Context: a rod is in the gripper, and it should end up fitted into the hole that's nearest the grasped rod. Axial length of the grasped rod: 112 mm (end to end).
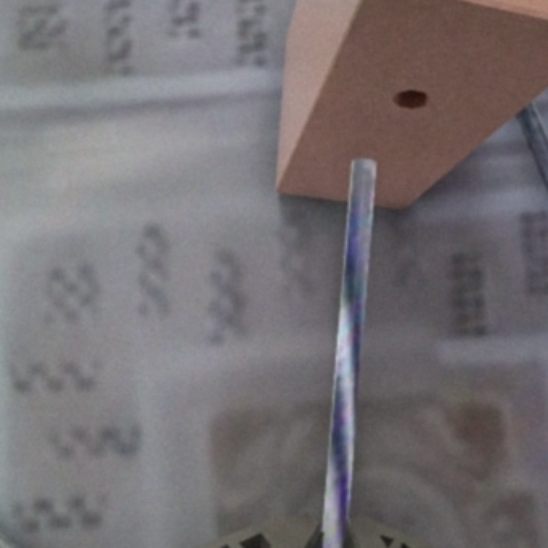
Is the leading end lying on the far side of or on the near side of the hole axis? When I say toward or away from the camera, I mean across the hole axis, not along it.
Far side
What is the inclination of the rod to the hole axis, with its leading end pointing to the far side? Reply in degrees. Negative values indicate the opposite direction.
-5
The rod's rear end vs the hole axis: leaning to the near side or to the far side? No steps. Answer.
Far side
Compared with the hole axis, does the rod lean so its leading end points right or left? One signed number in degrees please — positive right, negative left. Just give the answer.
+1
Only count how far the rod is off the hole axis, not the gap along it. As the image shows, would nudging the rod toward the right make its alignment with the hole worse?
No
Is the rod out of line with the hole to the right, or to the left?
left
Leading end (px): [364, 162]
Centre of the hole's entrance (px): [411, 99]
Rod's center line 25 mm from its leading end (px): [354, 289]
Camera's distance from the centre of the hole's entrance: 12.5 cm
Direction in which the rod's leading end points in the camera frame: [0.08, -1.00, 0.02]
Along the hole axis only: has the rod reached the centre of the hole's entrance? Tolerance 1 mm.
No
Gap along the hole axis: 10.1 mm
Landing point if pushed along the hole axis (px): [367, 112]
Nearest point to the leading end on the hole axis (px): [408, 151]
